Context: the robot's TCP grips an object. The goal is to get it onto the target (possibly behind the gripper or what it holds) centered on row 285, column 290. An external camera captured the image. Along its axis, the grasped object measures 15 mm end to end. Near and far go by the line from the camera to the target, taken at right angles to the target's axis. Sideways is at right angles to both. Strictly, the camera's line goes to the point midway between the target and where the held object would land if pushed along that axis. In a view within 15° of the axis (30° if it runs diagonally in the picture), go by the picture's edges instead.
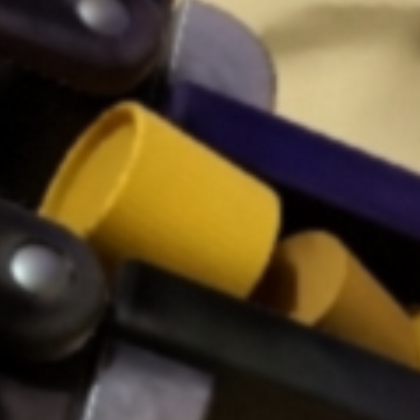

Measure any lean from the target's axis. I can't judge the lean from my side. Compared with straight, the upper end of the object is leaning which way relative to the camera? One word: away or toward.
away

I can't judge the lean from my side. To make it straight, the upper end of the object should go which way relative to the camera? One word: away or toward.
toward

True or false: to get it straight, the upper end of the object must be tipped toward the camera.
True

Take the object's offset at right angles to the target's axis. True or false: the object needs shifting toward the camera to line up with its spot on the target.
True

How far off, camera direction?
2.1 mm too far from the camera.

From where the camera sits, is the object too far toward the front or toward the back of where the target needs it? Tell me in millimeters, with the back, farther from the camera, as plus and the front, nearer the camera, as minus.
+2.1 mm

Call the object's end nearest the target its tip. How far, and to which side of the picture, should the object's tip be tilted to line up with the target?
13° to the left

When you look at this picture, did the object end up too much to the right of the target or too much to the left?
left

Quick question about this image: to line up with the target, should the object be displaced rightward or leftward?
It should be displaced rightward.

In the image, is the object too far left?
Yes
